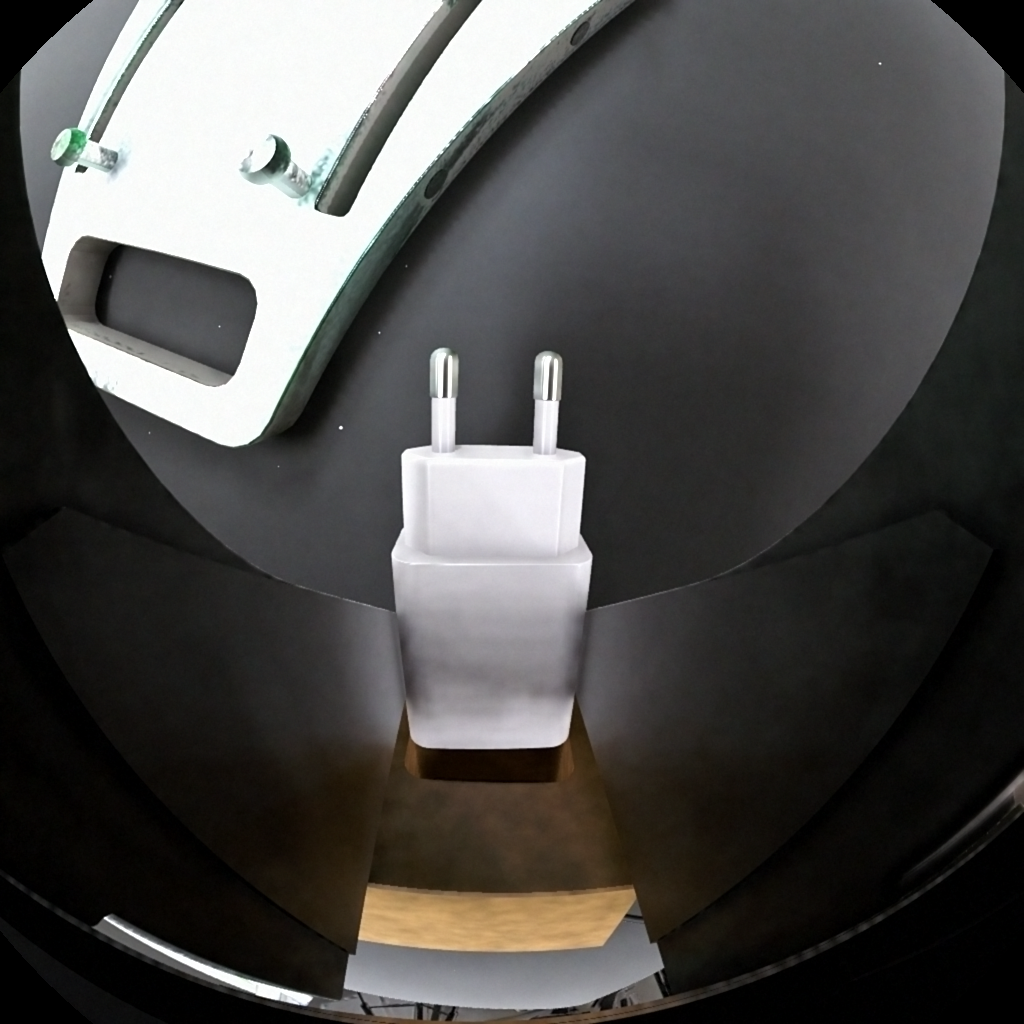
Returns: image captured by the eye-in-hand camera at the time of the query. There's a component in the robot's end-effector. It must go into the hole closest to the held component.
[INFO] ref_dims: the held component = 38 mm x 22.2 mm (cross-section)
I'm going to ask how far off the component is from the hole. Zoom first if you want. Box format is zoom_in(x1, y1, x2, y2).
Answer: zoom_in(190, 280, 780, 870)
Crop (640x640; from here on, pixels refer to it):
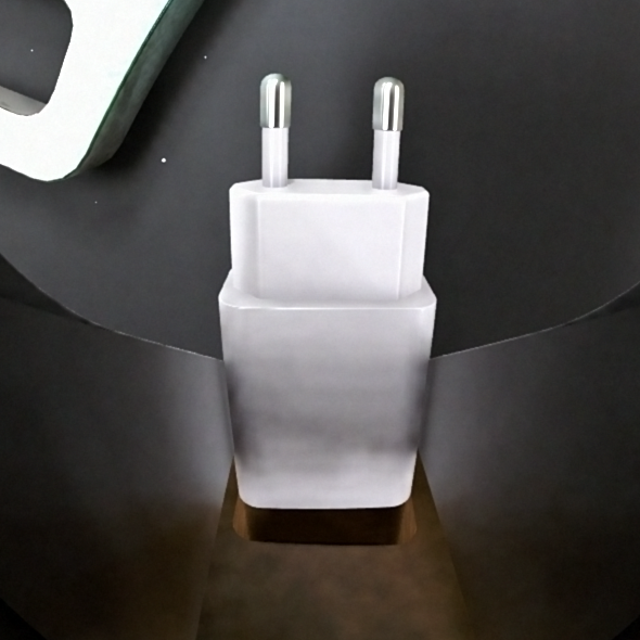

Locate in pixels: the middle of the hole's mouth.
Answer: (325, 504)

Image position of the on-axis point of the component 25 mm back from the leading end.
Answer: (325, 386)

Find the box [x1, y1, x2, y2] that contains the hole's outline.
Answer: [229, 464, 419, 544]

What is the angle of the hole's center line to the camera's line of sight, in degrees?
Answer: 42

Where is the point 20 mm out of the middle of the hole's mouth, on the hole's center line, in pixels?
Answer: (327, 439)

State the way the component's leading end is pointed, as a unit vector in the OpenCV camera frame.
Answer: [-0.04, 0.95, 0.31]

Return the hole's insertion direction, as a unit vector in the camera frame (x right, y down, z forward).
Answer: [-0.05, 0.94, 0.33]

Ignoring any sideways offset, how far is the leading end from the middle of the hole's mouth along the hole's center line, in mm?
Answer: 4 mm

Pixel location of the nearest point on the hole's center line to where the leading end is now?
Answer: (325, 494)

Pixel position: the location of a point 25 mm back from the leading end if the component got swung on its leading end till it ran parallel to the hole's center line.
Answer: (327, 387)

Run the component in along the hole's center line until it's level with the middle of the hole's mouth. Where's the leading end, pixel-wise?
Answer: (324, 484)

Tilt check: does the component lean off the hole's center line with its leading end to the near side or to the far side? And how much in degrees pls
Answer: 1 degree to the near side

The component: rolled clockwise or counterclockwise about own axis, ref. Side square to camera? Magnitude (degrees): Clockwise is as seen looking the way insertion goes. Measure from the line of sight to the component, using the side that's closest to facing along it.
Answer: 2 degrees counterclockwise

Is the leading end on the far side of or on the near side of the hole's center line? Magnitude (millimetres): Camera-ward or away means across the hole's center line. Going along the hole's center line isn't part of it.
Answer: 6 mm to the far side

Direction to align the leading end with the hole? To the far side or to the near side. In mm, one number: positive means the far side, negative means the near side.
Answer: -6

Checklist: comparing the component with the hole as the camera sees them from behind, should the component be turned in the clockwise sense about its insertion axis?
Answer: Yes

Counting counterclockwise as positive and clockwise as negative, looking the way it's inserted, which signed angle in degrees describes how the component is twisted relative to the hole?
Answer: 2°

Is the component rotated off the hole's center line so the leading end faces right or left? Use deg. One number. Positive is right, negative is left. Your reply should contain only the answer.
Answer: 1
